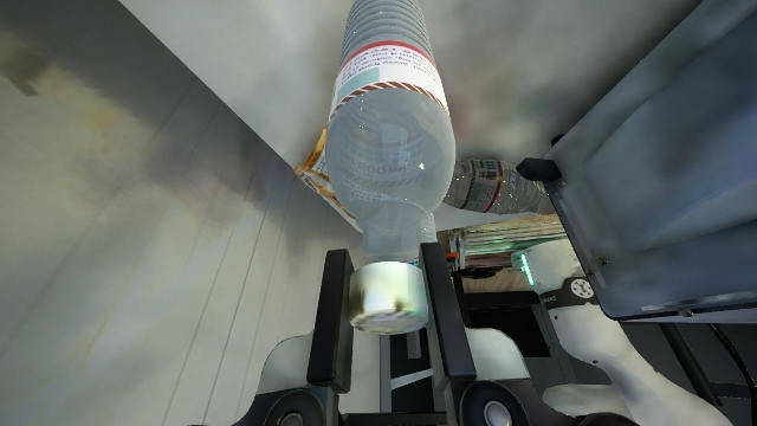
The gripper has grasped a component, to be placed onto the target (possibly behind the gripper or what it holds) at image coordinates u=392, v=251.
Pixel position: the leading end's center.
(387, 281)
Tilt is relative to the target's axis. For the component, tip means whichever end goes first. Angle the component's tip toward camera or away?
toward
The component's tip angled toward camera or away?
away
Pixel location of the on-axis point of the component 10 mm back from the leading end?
(389, 310)
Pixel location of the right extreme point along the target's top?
(424, 251)
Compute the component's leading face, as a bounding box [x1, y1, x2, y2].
[349, 261, 426, 296]
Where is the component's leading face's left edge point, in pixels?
(349, 282)
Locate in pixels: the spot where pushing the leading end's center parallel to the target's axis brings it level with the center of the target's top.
(387, 250)
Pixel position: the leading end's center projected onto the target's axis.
(393, 282)
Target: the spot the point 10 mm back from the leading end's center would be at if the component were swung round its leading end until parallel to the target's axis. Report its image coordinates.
(388, 311)
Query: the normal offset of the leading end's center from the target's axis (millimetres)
2.7 mm
